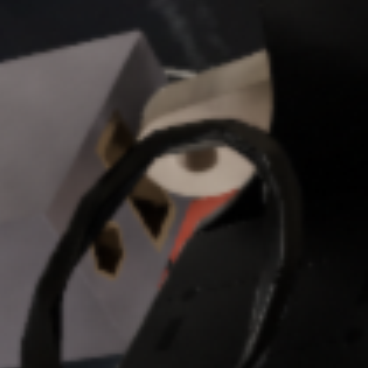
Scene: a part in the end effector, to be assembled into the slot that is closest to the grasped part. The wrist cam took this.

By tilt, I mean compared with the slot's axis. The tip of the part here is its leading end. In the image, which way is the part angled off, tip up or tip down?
Tip down
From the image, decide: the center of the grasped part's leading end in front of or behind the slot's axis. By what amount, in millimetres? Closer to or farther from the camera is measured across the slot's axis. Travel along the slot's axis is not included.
in front, 0.4 mm
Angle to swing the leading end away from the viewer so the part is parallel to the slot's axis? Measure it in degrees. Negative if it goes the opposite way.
0.5
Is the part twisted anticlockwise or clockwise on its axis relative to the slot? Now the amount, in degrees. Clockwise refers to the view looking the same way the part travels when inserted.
anticlockwise, 4.1°
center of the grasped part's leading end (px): [149, 157]
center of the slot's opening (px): [138, 180]
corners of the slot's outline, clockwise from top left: [120, 118], [171, 205], [156, 242], [102, 154]
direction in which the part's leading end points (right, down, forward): [-0.88, 0.38, 0.28]
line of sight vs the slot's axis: 59.0°
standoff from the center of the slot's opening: 3.0 mm
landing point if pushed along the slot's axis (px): [133, 160]
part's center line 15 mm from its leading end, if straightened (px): [227, 142]
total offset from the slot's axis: 3.4 mm
